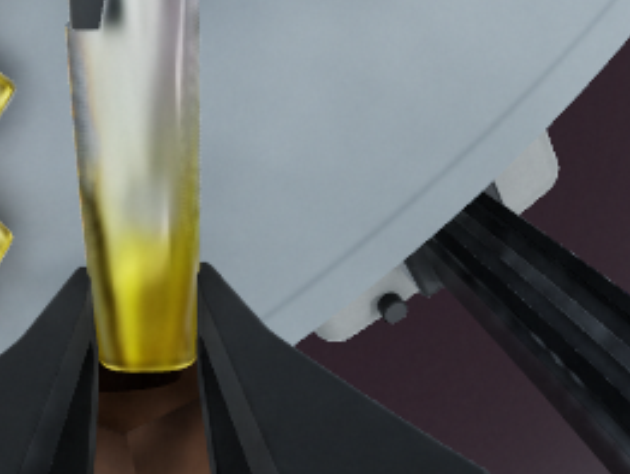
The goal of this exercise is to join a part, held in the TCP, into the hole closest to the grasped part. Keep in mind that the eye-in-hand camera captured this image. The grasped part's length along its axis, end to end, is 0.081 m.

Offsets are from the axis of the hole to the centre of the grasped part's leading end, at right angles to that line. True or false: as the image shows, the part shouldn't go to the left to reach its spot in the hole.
False
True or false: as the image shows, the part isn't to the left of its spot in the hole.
True
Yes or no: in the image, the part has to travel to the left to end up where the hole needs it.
Yes
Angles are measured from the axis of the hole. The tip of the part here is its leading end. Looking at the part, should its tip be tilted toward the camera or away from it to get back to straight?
toward
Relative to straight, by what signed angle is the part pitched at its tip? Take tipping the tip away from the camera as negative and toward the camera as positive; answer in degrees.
-8°
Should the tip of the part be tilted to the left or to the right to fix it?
The tip should be tilted to the right.
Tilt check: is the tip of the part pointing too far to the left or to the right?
left
